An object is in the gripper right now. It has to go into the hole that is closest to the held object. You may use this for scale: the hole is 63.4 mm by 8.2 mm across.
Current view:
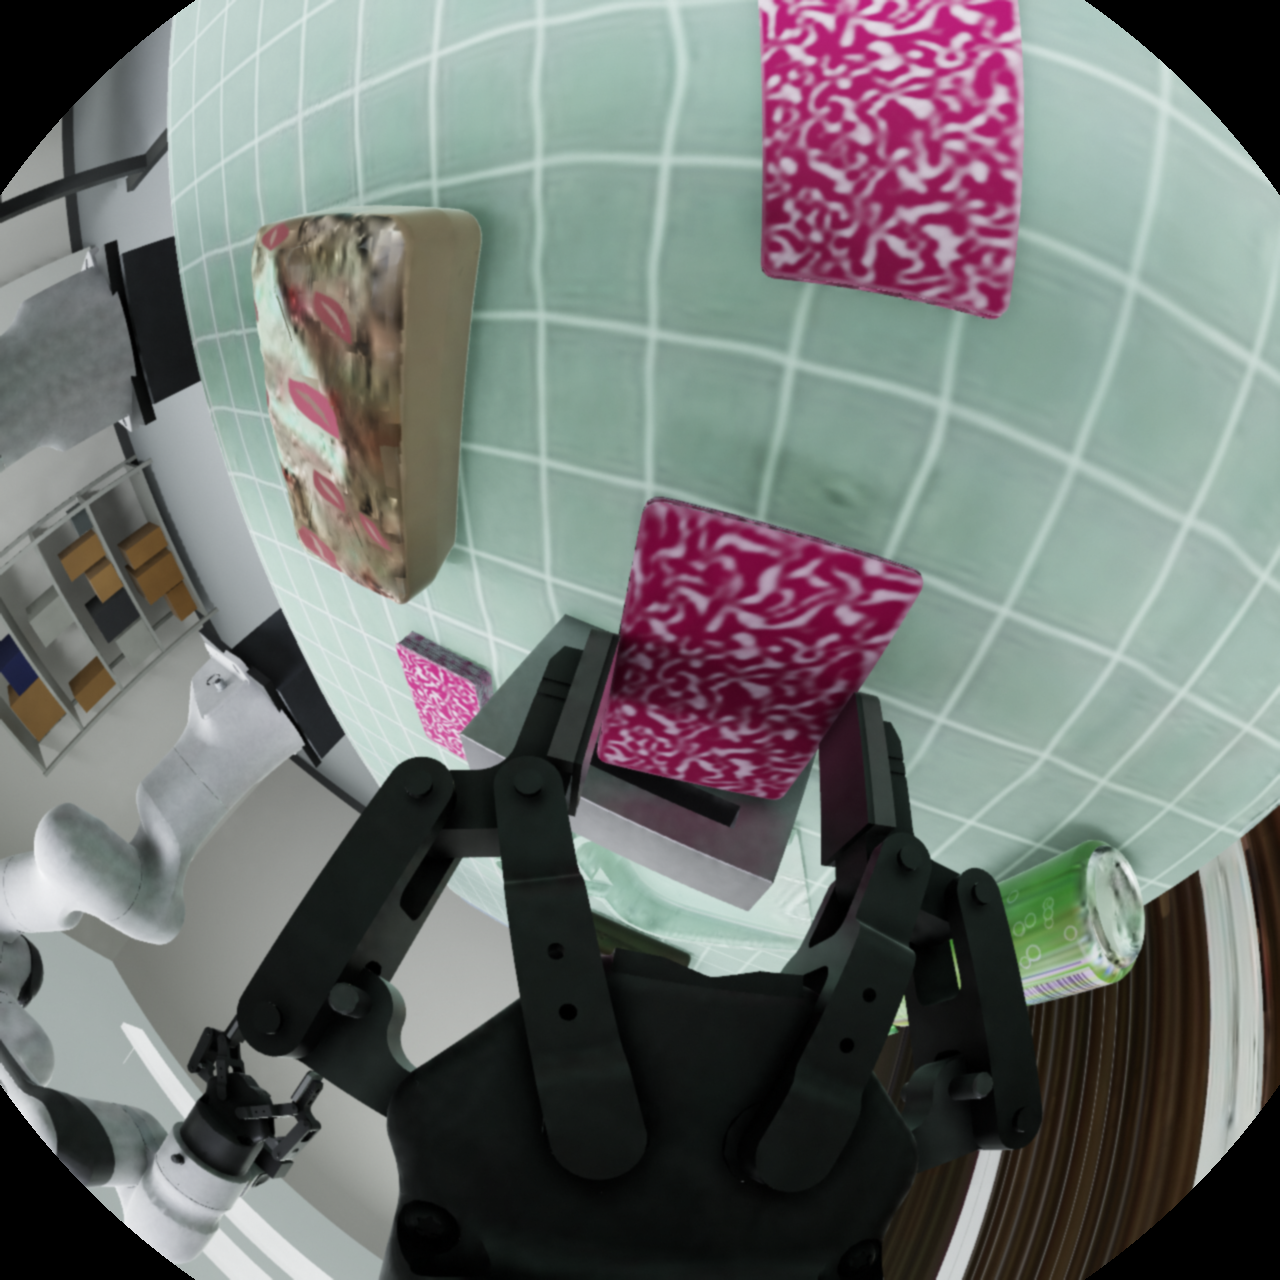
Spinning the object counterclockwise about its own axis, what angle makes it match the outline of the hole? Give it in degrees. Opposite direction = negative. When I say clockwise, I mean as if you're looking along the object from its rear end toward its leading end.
-15
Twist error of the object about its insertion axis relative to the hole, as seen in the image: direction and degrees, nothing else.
counterclockwise 15°
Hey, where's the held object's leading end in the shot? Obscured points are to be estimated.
(687, 781)
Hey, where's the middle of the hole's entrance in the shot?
(642, 776)
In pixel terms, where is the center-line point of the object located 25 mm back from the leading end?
(709, 733)
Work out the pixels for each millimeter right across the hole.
3.3
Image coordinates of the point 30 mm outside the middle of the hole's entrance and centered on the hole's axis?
(652, 717)
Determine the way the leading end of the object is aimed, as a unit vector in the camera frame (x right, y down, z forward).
[-0.16, 0.70, 0.69]
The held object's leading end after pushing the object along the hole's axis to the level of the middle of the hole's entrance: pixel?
(686, 786)
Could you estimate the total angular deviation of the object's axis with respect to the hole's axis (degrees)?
4
